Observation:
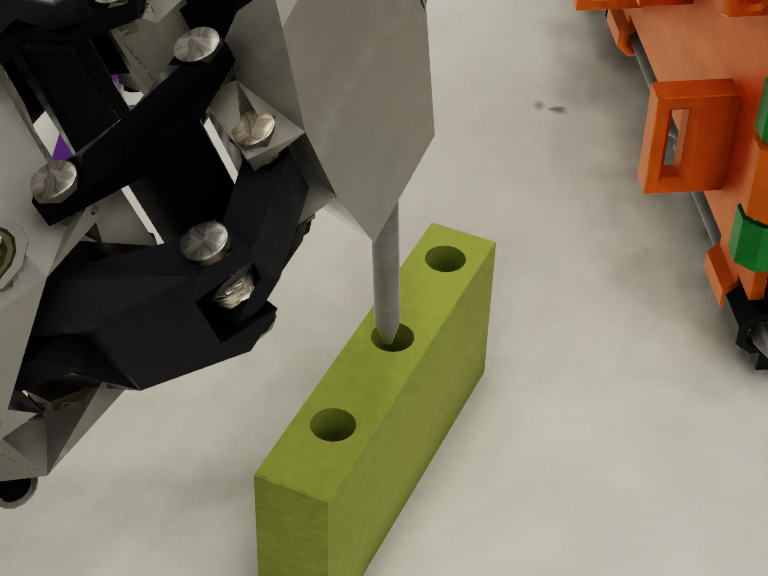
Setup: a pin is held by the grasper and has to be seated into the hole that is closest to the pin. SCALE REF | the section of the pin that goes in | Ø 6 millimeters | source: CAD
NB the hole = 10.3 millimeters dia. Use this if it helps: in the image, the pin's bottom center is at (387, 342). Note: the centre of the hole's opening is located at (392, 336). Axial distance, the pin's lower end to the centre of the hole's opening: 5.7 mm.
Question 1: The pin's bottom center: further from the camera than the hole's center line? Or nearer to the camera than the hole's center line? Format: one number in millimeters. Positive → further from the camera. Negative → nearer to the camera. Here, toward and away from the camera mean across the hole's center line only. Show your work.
Bottom at (387, 342), hole at (392, 336)
Gap along the axis ≈ 5.7 mm
Pushed straight in, it lands at (387, 359)
Its miss has a component of 23.3 px nearer to the camera
Scale that way ≈ 2.93 px/mm
Offset = 23.3 / 2.93 = 8.0 mm
So: -8.0
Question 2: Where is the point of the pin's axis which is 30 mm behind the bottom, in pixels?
(385, 243)
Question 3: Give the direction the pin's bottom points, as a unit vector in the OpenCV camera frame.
[0.02, 0.74, 0.67]
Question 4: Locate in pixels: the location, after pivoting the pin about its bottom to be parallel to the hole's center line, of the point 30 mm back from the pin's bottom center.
(391, 241)
